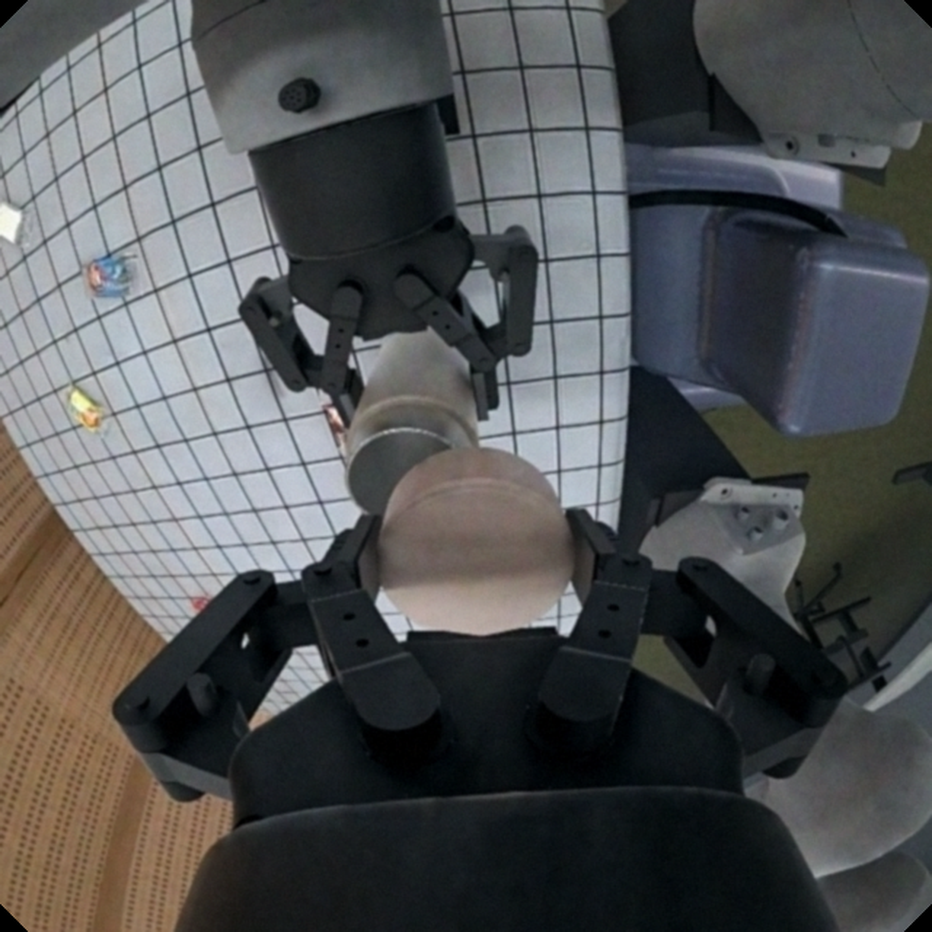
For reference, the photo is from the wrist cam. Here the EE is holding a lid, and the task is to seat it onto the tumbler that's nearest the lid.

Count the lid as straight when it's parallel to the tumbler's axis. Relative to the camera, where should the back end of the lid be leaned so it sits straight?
Away from the camera
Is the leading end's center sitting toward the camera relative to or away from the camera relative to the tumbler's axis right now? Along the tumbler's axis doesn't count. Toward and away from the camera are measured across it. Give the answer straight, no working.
toward
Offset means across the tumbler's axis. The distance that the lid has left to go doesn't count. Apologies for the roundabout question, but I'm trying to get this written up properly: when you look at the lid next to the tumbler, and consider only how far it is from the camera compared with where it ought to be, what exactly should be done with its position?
Move it farther from the camera
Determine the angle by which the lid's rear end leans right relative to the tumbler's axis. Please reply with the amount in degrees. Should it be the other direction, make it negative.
-1
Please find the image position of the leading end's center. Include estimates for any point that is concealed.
[473, 527]
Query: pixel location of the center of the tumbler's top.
[408, 484]
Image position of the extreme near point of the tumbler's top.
[407, 427]
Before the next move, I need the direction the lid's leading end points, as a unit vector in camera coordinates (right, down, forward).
[-0.01, -0.42, 0.91]
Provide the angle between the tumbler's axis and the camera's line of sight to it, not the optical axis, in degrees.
39°
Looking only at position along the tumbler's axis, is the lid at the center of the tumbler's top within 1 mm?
no
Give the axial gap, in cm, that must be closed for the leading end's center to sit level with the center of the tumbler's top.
3.31 cm
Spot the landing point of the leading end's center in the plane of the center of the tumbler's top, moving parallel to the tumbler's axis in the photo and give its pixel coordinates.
[470, 472]
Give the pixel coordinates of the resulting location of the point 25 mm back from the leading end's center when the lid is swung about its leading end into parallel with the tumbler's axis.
[477, 581]
